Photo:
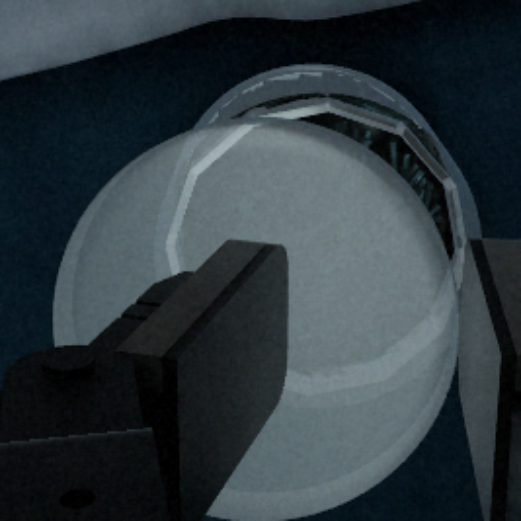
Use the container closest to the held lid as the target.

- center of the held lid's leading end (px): [262, 308]
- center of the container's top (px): [319, 253]
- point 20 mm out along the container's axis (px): [324, 292]
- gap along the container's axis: 20.5 mm
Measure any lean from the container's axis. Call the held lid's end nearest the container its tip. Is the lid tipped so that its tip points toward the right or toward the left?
Its tip points toward the right.
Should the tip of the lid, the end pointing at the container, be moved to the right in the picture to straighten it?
No
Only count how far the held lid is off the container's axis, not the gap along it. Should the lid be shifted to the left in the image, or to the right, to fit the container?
It should be shifted to the right.
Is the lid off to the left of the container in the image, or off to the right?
It's off to the left.
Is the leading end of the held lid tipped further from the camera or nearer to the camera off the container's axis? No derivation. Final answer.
further
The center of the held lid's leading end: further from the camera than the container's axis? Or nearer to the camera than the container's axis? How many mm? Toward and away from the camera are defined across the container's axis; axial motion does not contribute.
further, 1.6 mm
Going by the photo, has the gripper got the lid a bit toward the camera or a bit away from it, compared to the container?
A bit away from the camera, 1.6 mm.
